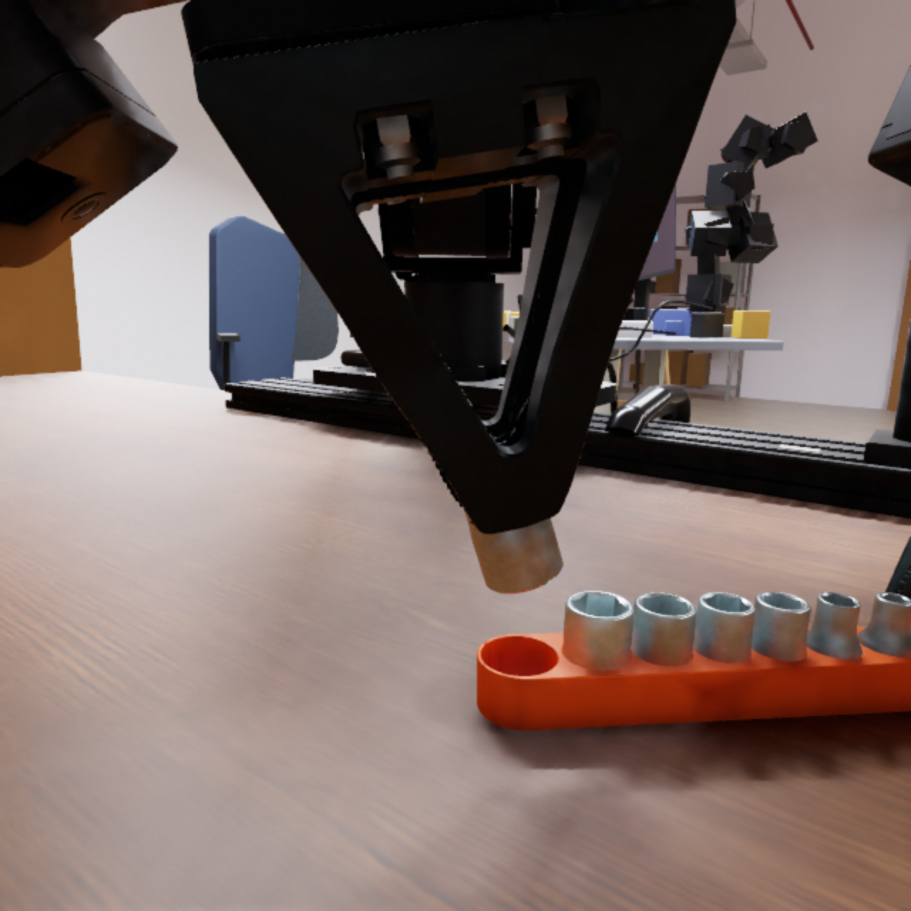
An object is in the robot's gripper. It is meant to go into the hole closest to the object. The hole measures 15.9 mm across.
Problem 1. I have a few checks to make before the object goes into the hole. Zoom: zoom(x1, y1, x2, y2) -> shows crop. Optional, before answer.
zoom(380, 480, 670, 770)
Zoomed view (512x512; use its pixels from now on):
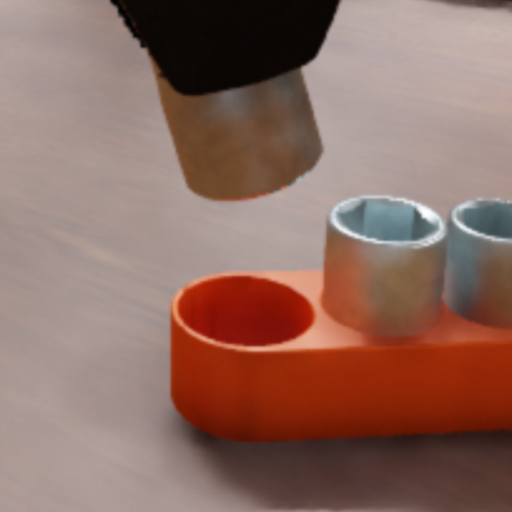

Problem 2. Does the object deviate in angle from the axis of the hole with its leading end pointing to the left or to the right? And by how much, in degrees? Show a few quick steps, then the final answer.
Leading end at (254, 166)
10 mm back along its center line: (230, 86)
If it were straight, that would be at (258, 81)
The difference has a component of 27.1 px to the left
At about 9.15 px/mm, that's 27.1 / 9.15 = 3.0 mm
Its top leans asin(3.0 / 10) = 17° that way, so its leading end points to the right
Answer: Right, 17°

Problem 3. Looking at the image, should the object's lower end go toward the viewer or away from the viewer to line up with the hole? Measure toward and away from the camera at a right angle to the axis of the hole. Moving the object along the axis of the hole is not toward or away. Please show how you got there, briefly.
Leading end at (254, 166), hole at (245, 309)
Gap along the axis ≈ 19.3 mm
Pushed straight in, it lands at (248, 323)
Its miss has a component of 13.7 px toward the viewer
Scale that way ≈ 4.38 px/mm
Offset = 13.7 / 4.38 = 3.1 mm
Answer: Away
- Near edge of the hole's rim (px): (243, 345)
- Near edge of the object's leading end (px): (255, 200)
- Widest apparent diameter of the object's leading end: 141 px
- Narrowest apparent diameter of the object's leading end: 61 px
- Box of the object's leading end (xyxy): [187, 132, 324, 203]
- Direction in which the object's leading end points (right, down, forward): [0.29, 0.93, 0.24]
